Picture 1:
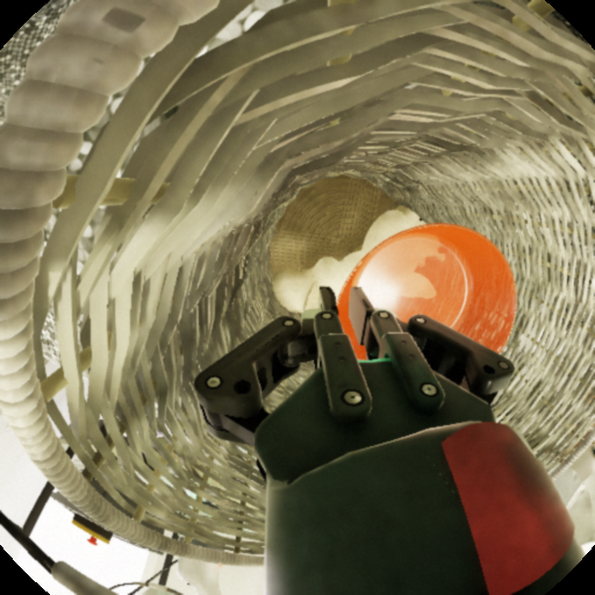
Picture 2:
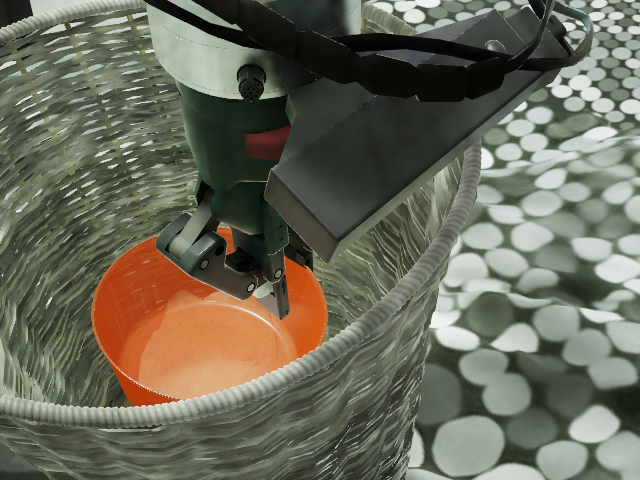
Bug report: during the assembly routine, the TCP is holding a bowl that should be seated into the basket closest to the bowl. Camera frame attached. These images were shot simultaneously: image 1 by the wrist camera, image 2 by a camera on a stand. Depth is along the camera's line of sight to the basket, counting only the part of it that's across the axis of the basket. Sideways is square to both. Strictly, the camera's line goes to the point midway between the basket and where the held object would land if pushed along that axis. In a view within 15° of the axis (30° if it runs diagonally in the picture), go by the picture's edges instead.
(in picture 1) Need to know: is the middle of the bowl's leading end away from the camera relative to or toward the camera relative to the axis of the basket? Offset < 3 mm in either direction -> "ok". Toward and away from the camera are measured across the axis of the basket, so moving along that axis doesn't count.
ok
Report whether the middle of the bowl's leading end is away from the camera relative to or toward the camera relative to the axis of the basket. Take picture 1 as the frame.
Toward
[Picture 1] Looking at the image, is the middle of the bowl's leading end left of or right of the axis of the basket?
Right
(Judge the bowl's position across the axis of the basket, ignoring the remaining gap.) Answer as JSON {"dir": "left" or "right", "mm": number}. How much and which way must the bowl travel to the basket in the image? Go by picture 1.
{"dir": "left", "mm": 21.7}
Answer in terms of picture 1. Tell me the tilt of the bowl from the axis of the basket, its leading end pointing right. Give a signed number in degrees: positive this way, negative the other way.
1
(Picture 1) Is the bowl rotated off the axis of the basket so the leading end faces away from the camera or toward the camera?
Away
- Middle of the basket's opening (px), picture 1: [386, 308]
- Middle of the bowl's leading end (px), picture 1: [413, 297]
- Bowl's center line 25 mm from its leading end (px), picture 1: [423, 312]
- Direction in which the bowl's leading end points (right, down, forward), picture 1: [0.13, -0.38, 0.92]
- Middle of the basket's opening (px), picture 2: [216, 344]
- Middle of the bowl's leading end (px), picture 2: [209, 365]
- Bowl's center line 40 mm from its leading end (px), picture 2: [210, 317]
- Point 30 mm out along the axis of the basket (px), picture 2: [211, 308]
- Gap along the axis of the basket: 8.2 mm
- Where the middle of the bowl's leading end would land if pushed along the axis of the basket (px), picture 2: [210, 375]
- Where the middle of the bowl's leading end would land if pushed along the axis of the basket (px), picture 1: [409, 292]
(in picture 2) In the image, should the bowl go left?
No
